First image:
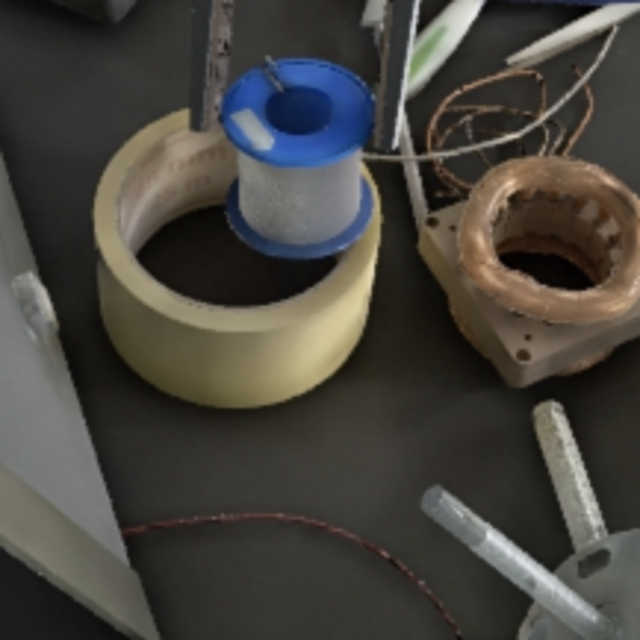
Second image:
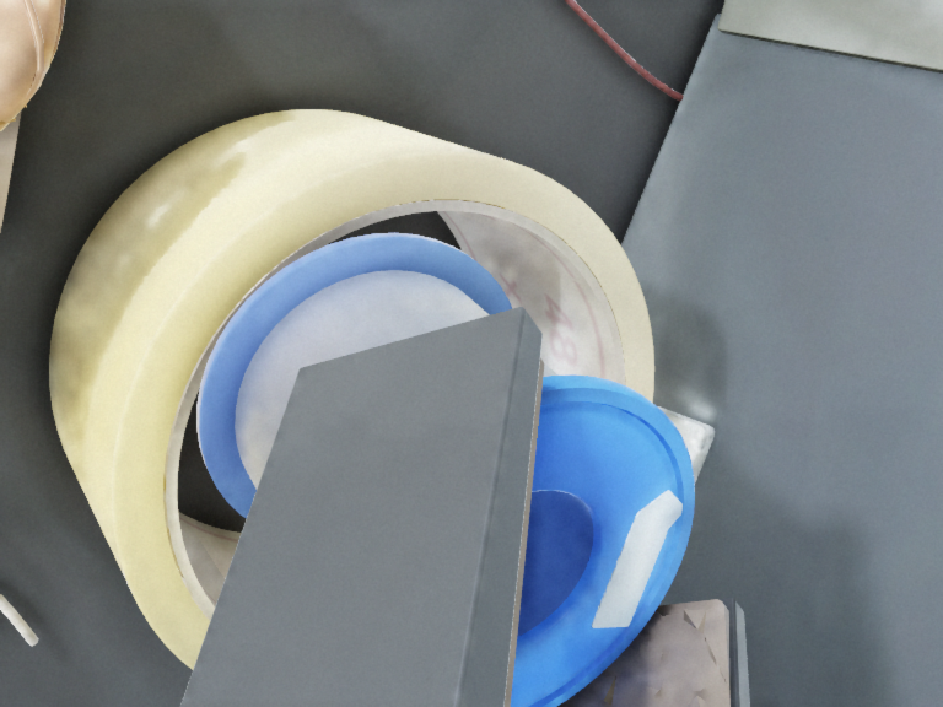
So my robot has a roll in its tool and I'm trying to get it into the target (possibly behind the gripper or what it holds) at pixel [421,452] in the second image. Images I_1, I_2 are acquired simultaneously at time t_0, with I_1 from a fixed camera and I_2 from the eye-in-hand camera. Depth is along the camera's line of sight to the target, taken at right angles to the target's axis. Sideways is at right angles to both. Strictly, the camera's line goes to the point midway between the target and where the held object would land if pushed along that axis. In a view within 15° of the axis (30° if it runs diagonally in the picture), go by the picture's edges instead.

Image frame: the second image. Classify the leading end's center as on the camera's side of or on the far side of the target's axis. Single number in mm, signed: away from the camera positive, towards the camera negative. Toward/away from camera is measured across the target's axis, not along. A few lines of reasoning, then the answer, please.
The second image: leading end at [366, 392], target at [421, 452]
The first image: leading end at [299, 205], target at [239, 209]
Let g be the gap along the axis, d the offset away from the second image's camera, and s the offset downward in the second image
s ≈ -1.5 mm
In the second image it looks -11.7 mm out along the axis: 0.61 g + 0.8 d + 0.01 s = -11.7
In the first image it looks 20.3 mm across the axis (right is positive): -1.0 d + 0.05 s = 20.3
Solving: g = 7.6 mm, d = -20.4 mm
Final answer: -20.4
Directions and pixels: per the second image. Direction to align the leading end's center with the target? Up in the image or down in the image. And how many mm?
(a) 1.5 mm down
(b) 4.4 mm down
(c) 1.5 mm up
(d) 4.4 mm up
a
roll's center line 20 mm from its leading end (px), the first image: [299, 163]
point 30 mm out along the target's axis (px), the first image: [241, 154]
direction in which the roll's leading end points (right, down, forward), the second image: [-0.46, -0.44, 0.77]
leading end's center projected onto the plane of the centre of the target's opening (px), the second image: [346, 375]
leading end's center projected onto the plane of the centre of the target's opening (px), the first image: [298, 218]
